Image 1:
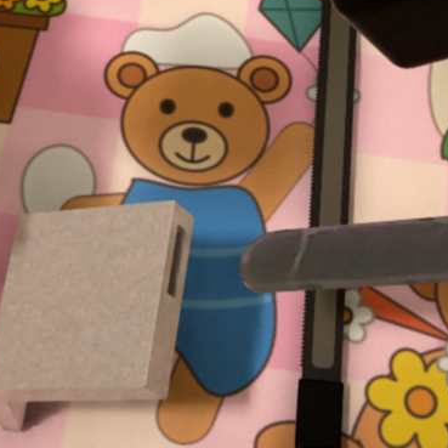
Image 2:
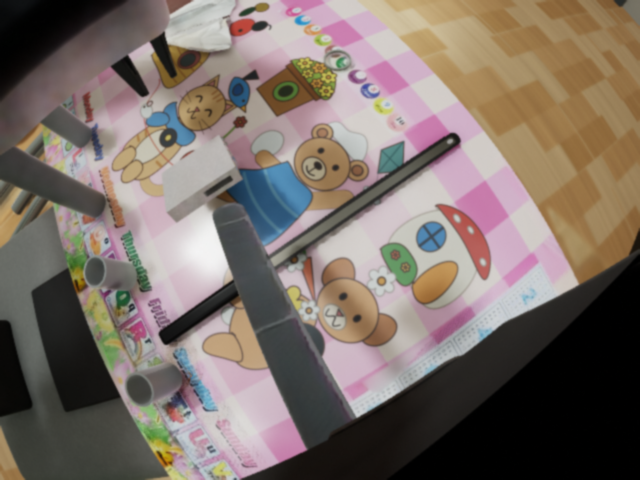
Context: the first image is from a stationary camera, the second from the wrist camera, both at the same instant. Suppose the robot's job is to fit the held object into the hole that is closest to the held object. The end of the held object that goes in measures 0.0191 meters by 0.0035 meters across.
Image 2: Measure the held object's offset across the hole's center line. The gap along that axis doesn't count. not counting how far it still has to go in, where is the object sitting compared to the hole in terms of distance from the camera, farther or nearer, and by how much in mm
farther, 3 mm
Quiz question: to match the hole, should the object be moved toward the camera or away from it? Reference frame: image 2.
Toward it
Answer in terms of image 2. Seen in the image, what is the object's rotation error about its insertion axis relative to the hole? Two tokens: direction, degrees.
clockwise 19.5
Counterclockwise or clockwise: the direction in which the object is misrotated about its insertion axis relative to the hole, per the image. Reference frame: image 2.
clockwise
